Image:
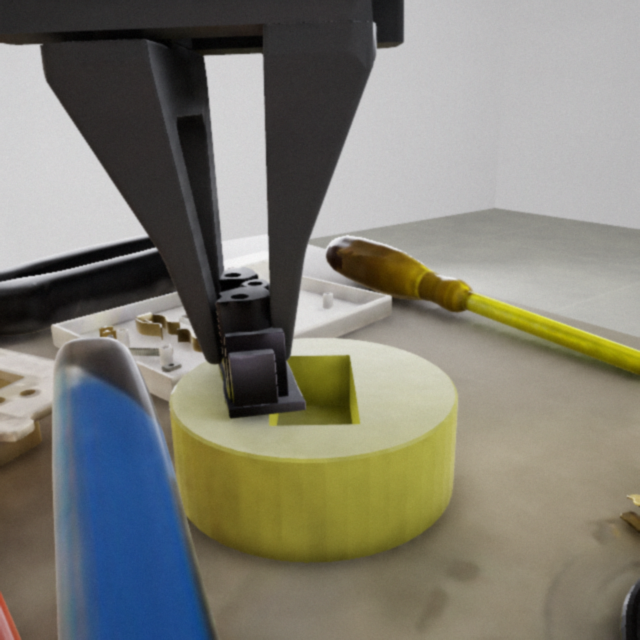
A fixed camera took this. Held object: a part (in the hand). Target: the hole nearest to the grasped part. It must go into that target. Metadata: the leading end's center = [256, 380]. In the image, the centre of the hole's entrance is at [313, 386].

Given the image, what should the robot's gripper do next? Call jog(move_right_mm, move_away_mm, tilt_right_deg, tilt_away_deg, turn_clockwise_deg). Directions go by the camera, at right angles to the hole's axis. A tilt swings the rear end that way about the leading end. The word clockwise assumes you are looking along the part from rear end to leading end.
jog(14.9, -2.7, 0, 1, 12)
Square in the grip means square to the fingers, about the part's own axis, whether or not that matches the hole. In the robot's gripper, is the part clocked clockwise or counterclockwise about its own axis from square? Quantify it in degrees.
12 deg counterclockwise
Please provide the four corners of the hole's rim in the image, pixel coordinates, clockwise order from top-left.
[276, 356], [350, 355], [360, 424], [266, 425]
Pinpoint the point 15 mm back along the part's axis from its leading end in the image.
[254, 327]
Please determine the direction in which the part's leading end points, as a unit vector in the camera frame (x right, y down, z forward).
[0.01, 0.94, 0.33]
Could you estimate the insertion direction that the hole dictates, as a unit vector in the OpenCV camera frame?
[0.02, 0.95, 0.32]
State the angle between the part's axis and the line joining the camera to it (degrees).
65
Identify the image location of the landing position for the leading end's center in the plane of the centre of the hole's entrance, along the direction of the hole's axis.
[256, 384]
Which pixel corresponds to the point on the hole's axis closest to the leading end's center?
[313, 382]
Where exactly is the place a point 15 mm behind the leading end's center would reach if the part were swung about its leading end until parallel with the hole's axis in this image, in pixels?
[254, 327]
